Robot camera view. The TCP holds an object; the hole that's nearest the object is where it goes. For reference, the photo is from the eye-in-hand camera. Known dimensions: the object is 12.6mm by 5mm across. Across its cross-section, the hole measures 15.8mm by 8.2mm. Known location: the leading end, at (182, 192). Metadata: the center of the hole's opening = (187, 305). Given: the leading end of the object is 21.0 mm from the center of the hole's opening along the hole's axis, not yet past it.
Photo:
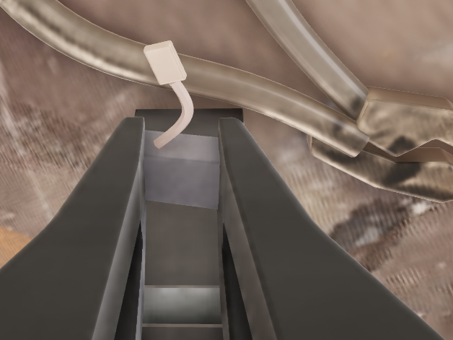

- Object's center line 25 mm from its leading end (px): (176, 66)
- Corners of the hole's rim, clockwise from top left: (140, 287), (235, 288), (237, 324), (136, 323)
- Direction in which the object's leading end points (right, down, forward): [0.04, 0.81, 0.58]
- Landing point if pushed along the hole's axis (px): (185, 306)
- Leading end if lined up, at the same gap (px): (183, 191)
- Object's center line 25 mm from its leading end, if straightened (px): (177, 38)
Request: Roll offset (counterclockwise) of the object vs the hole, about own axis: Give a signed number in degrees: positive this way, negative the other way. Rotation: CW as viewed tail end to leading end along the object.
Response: -8
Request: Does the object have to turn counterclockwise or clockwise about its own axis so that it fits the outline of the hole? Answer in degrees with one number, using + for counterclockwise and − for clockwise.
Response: 8
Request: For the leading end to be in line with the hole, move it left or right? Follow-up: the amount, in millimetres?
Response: Right, 0.3 mm
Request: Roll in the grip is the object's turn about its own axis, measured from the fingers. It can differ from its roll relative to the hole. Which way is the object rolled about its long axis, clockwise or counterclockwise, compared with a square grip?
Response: Clockwise
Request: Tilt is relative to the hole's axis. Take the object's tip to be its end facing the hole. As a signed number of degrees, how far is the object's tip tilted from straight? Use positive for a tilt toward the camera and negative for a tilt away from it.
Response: -17°
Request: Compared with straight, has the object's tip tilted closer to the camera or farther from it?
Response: Farther from the camera.
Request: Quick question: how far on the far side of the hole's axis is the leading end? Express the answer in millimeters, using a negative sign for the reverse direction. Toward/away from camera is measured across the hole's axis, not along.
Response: -0.3
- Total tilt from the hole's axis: 17°
